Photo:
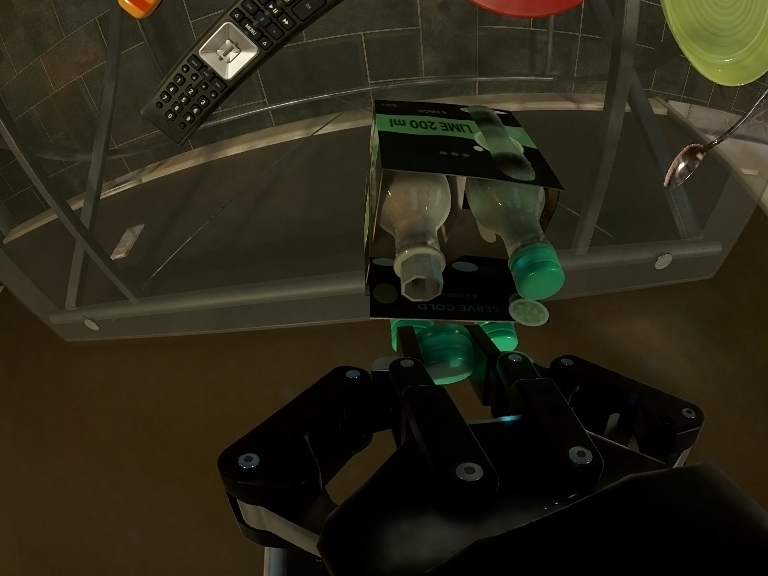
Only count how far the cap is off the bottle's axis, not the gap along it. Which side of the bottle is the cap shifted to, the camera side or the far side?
The far side, 3 mm.
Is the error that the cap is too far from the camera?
Yes
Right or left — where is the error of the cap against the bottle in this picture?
Right
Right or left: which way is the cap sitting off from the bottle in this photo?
right
